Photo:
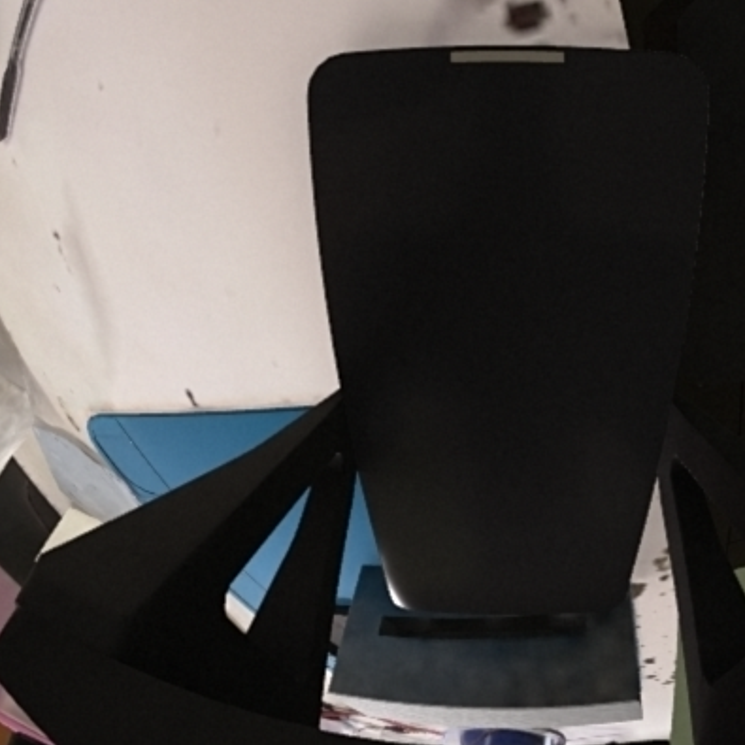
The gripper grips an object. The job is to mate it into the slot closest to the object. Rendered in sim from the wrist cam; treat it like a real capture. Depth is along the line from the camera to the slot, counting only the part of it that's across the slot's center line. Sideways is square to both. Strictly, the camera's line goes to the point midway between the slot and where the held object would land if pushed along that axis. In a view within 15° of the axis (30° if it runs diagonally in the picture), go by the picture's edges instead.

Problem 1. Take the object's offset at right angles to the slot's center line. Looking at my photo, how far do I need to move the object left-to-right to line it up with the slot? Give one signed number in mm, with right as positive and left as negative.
-12 mm

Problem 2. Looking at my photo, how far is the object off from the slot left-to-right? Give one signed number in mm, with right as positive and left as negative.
+12 mm

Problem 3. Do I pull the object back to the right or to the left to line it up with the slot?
left

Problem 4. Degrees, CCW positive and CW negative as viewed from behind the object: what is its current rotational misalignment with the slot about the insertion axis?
4°

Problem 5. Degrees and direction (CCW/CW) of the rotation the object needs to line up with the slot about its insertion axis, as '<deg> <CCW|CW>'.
4 CW

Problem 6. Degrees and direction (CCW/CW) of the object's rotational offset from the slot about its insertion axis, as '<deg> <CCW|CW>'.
4 CCW

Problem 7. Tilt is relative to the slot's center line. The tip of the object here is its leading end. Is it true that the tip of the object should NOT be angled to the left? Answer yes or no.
yes

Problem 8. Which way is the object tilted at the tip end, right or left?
Left

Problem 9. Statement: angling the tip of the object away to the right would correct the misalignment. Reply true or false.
true
